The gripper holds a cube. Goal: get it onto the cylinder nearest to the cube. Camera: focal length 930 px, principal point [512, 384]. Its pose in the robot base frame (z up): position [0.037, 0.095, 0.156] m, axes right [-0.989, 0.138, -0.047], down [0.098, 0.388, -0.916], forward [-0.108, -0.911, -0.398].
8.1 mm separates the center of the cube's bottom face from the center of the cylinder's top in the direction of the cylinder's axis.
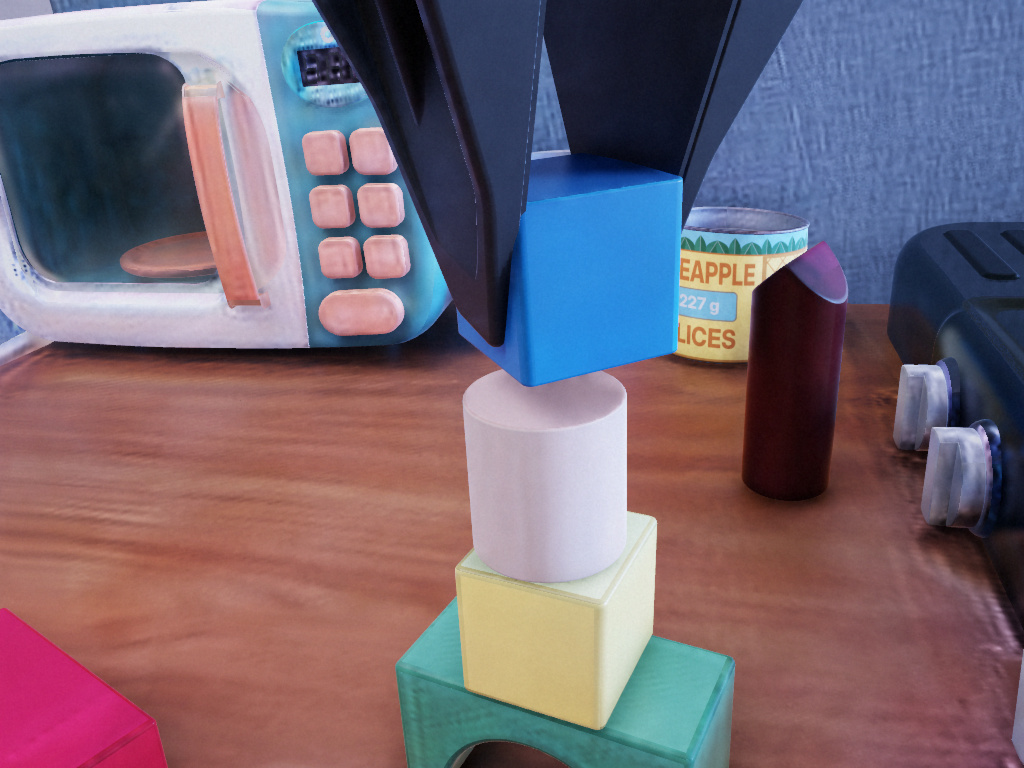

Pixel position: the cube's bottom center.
[564, 341]
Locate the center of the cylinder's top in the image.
[544, 393]
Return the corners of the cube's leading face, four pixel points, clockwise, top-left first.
[455, 332], [595, 303], [682, 352], [525, 389]
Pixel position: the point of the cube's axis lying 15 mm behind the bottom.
[562, 258]
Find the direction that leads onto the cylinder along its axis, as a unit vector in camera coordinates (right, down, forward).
[0.05, 0.92, 0.40]
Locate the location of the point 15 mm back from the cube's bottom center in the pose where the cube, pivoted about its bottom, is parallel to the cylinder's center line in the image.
[562, 258]
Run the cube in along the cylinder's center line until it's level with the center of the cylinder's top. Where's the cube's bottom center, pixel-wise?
[565, 384]
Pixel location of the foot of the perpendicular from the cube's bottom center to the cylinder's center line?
[542, 349]
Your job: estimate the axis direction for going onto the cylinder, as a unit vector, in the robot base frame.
[0.00, 0.00, -1.00]
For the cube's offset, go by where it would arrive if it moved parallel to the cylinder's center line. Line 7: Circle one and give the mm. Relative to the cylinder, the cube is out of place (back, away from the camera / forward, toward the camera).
Back, away from the camera, 3 mm
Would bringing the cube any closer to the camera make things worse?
No
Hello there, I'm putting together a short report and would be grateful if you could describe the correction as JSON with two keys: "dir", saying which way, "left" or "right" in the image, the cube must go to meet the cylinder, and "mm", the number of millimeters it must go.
{"dir": "left", "mm": 4}
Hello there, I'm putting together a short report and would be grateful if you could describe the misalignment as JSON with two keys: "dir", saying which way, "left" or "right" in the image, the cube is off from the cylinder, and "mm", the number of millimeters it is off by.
{"dir": "right", "mm": 4}
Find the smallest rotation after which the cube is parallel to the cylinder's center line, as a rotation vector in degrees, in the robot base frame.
[1, 0, 0]
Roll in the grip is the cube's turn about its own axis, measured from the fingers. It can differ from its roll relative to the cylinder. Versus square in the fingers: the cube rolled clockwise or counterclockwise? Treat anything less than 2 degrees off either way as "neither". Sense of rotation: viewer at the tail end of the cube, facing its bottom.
clockwise
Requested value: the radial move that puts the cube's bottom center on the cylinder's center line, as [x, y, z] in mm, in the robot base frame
[4.3, 2.6, 0.0]
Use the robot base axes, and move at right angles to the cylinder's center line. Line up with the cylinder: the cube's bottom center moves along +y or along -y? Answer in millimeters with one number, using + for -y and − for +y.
-3
